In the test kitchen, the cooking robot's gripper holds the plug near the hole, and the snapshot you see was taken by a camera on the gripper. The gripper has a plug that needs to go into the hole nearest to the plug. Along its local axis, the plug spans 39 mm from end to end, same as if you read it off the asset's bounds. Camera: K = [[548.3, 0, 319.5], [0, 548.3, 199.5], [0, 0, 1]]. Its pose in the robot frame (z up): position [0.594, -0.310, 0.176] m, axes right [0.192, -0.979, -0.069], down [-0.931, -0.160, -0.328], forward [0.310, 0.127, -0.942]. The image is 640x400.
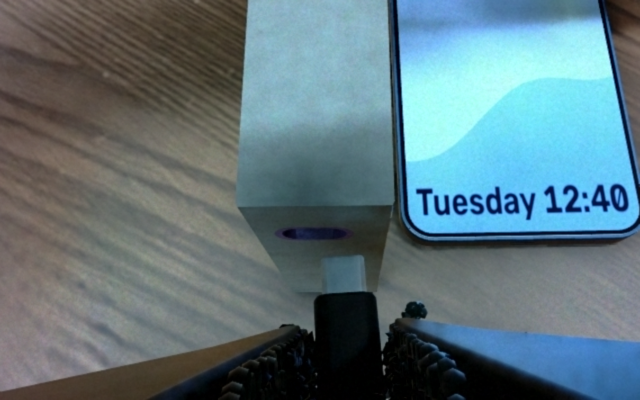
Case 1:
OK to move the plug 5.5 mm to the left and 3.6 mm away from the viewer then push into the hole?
Not yet. Swing the plug's rear end 3° to the left and 6° away from the viewer, pivoting on its leading end. Then make that move, and guide it straight in.

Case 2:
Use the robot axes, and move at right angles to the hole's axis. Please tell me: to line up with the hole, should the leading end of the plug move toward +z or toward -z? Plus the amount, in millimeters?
-z, 3.3 mm

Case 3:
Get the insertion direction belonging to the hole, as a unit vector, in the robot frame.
[0.98, 0.18, 0.00]

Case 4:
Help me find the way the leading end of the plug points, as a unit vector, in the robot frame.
[0.96, 0.25, -0.10]

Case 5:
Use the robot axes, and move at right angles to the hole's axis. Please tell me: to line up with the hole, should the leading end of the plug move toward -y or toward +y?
+y

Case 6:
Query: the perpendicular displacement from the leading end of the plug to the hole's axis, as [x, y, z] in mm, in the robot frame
[-1.0, 5.6, -3.3]
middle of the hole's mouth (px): [314, 234]
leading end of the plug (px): [342, 257]
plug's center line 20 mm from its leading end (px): [349, 364]
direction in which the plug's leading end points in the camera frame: [-0.05, -0.91, 0.42]
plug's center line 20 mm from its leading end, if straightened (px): [342, 366]
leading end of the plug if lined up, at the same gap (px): [314, 261]
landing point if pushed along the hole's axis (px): [341, 229]
